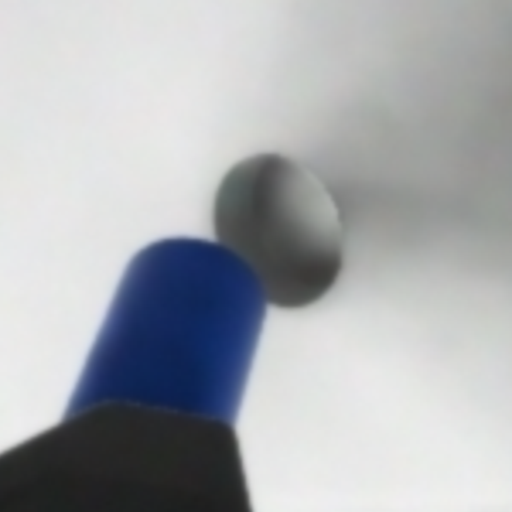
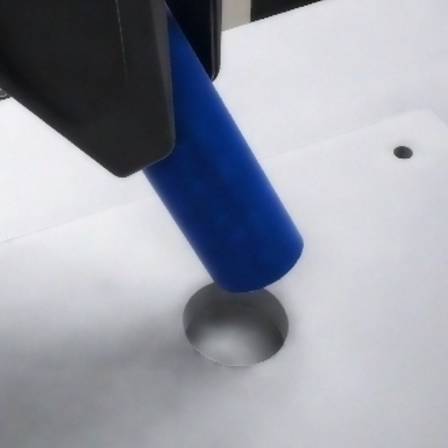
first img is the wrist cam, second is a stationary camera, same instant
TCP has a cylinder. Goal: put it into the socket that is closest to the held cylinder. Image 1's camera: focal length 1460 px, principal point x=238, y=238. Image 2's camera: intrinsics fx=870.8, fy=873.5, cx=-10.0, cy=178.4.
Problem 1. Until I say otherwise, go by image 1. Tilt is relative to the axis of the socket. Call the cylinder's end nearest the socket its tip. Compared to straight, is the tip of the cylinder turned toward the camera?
No

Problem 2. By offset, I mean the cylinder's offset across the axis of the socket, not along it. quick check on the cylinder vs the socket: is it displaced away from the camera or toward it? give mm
away from the camera, 6.3 mm

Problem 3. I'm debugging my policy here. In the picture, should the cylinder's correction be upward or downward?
Upward

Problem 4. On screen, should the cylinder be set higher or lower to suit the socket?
higher

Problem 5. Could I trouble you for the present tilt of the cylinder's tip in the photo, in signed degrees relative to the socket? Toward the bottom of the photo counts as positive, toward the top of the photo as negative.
-26°
